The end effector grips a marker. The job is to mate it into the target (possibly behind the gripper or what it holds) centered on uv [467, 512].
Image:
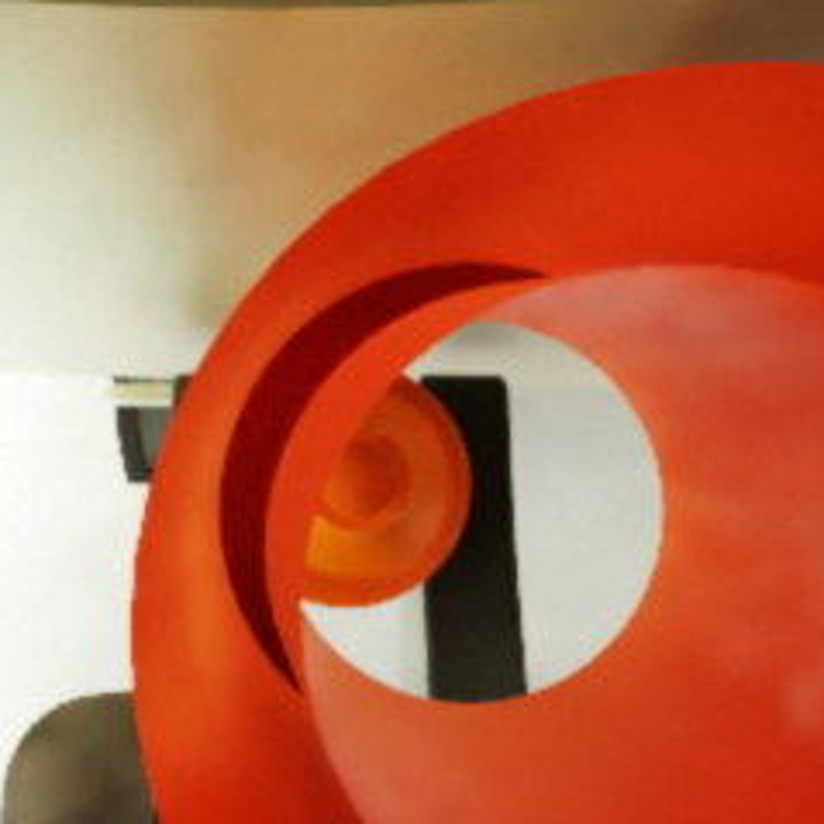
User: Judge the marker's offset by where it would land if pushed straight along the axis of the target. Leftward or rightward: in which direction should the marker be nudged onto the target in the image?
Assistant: Rightward
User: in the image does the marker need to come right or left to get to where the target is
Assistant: right
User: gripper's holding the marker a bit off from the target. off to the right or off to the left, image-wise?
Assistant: to the left
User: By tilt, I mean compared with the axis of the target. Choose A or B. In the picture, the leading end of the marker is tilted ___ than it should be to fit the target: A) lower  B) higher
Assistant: B
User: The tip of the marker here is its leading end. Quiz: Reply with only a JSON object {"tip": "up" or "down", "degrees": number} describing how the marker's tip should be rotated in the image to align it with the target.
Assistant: {"tip": "down", "degrees": 4}
